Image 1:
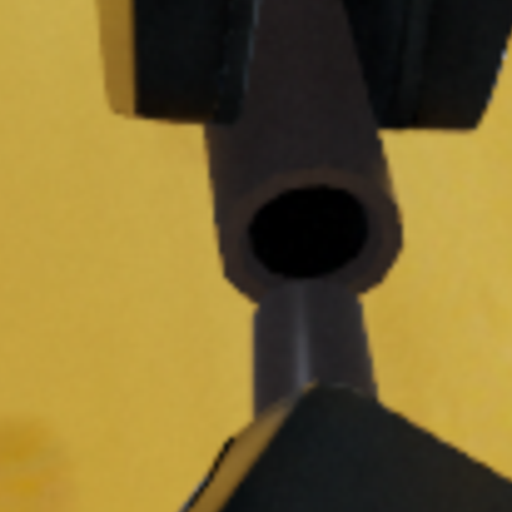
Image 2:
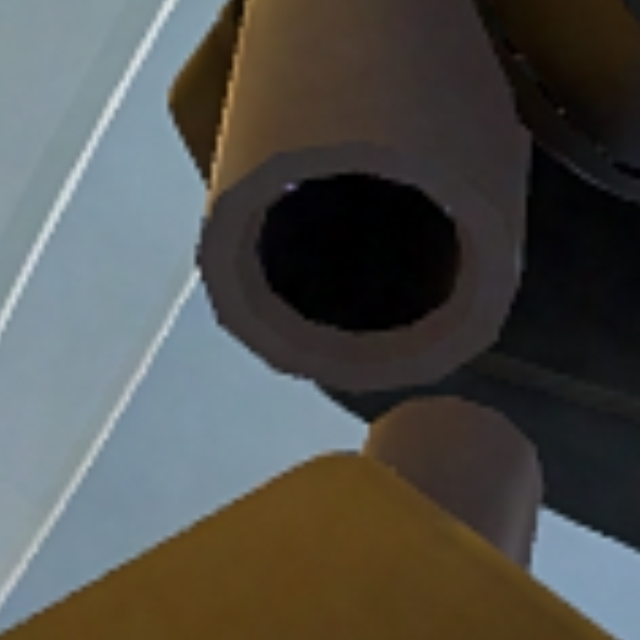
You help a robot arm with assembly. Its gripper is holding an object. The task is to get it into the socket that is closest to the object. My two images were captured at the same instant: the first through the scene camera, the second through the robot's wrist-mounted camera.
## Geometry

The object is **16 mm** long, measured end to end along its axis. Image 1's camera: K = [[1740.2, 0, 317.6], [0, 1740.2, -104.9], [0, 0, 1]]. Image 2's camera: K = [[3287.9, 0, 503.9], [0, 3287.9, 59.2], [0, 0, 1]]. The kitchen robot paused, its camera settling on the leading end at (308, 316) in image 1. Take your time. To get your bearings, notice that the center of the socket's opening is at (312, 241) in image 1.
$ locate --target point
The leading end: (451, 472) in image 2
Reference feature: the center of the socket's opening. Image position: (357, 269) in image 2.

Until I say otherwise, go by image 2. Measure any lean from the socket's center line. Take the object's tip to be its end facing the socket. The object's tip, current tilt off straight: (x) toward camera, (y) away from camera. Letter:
y
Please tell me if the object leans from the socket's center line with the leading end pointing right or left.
Right
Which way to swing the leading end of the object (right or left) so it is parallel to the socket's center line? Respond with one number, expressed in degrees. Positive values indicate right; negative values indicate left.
-7
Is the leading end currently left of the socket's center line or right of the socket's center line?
Right
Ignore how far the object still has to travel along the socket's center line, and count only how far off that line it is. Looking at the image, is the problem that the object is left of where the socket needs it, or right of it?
It's right of it.
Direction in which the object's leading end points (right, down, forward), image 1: [-0.08, -0.61, 0.79]
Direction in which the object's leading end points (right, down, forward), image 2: [0.16, -0.48, 0.86]
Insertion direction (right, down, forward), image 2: [0.05, -0.56, 0.83]
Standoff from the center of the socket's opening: 8 mm
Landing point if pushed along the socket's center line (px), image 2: (469, 279)
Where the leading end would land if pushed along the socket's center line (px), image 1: (289, 194)
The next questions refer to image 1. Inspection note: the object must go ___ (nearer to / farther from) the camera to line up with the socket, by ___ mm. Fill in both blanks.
Farther from, 3 mm
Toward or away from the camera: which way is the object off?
Toward the camera
